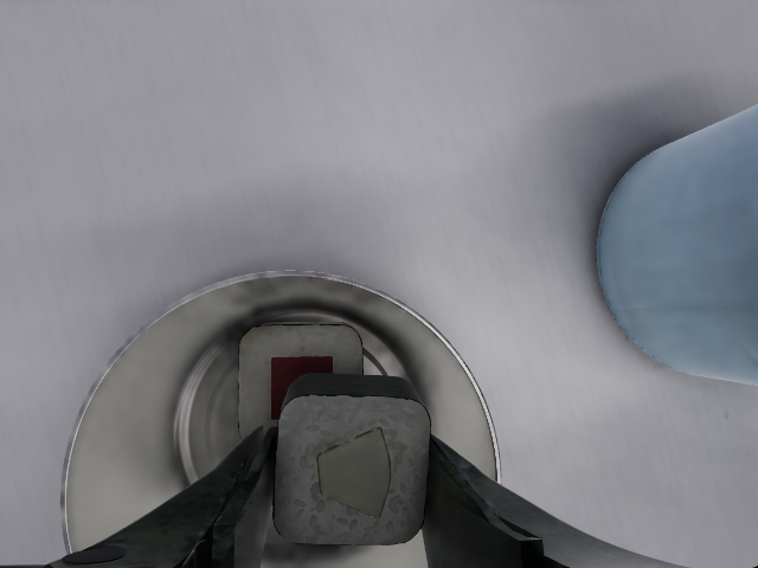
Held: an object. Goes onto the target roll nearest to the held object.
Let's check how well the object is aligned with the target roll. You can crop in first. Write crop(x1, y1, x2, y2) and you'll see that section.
crop(160, 188, 540, 568)
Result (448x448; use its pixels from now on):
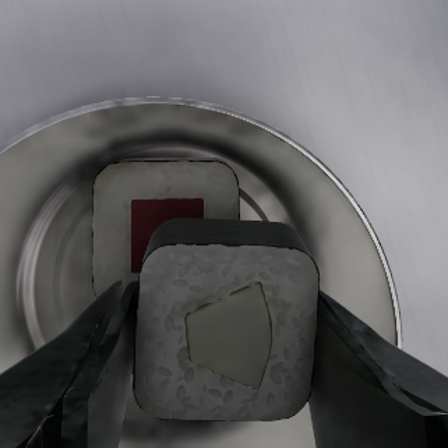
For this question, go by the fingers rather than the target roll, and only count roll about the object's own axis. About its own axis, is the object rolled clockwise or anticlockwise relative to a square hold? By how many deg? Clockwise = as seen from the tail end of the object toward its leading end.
0.0°
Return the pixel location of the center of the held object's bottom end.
(224, 294)
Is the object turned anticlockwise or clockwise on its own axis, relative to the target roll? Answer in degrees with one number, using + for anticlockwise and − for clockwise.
-3.7
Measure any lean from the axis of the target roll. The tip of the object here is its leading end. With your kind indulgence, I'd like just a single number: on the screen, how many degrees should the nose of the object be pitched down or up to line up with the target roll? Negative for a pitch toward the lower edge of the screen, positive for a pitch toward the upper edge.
-6.2°
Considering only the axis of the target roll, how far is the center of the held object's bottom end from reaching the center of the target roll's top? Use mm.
Unclear from nearly end-on: about 9 to 27 mm. A look from the side would help.
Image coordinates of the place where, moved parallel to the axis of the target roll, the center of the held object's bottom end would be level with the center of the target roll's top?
(223, 282)
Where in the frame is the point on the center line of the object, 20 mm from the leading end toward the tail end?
(226, 328)
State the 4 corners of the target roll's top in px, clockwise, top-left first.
(90, 161), (239, 159), (240, 307), (90, 312)
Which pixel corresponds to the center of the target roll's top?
(166, 234)
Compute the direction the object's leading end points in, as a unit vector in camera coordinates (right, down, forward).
[-0.09, -0.06, 0.99]
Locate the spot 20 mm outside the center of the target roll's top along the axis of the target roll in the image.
(159, 248)
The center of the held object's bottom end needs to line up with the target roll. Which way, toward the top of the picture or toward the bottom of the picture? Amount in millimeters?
up, 13.9 mm
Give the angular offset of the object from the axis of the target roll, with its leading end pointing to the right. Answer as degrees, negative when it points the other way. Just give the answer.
-0.5
